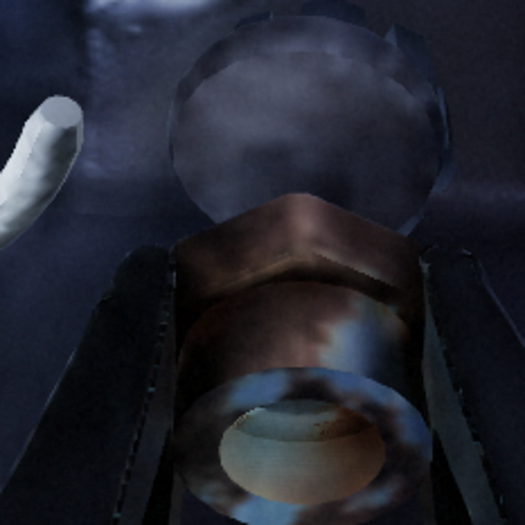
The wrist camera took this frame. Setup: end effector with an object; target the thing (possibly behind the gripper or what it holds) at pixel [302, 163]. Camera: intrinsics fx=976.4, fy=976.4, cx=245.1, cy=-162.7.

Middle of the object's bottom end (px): (296, 291)
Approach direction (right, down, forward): [0.10, -0.43, 0.90]
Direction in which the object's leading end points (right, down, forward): [0.02, -0.43, 0.90]
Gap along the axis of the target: 15.2 mm
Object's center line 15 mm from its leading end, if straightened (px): (288, 441)
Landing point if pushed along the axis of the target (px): (303, 176)
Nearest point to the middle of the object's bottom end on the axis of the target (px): (296, 277)
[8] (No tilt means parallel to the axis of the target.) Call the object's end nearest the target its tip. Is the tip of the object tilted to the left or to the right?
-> The tip is tilted to the left.
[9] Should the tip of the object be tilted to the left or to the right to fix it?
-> The tip should be tilted to the right.
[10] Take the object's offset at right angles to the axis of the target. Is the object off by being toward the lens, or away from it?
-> Away from the lens, 2.0 mm.
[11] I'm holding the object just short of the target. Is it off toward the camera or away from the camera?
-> It's off away from the camera.
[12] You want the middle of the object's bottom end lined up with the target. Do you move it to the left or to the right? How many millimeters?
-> Left, 0.2 mm
